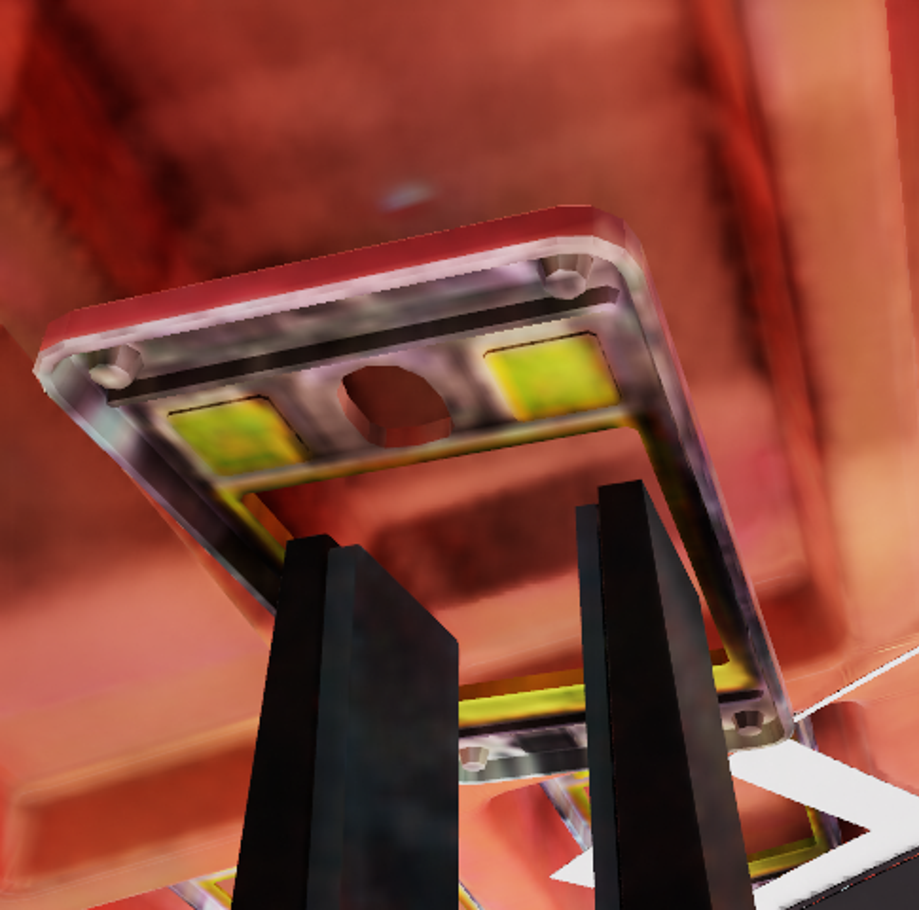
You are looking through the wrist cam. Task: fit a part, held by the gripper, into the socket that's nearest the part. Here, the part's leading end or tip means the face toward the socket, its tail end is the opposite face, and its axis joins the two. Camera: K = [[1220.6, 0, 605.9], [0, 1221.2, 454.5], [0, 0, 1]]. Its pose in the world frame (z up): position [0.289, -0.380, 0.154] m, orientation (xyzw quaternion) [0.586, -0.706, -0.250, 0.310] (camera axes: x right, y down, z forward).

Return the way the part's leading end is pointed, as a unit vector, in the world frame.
[0.12, -0.13, -0.98]
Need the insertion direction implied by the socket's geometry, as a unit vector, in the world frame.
[0.00, 0.00, -1.00]
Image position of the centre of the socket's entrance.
x=530, y=434
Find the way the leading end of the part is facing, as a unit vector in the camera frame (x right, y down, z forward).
[-0.03, -0.81, 0.59]
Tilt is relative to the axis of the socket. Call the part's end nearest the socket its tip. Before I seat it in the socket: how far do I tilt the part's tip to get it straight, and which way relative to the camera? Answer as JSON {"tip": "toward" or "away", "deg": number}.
{"tip": "away", "deg": 7.6}
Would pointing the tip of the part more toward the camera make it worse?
Yes
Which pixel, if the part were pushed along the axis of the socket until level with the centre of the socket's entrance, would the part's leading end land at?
x=494, y=453
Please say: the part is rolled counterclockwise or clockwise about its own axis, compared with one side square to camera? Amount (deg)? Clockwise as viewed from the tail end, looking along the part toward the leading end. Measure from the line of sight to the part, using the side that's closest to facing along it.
counterclockwise, 19.0 degrees
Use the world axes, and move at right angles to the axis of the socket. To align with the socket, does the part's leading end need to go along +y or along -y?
-y
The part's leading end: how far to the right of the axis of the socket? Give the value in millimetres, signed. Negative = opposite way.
-4.4
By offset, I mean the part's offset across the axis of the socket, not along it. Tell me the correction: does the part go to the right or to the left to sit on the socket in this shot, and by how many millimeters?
To the right, 4.4 millimeters
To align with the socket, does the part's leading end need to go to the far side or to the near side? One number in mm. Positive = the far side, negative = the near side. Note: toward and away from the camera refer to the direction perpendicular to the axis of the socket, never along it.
-2.3
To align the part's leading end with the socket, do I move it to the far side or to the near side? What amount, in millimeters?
near side, 2.3 mm
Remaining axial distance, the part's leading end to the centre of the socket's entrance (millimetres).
16.0 mm
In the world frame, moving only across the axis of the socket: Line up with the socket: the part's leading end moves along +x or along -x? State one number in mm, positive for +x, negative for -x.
+2.0
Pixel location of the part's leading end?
x=507, y=561
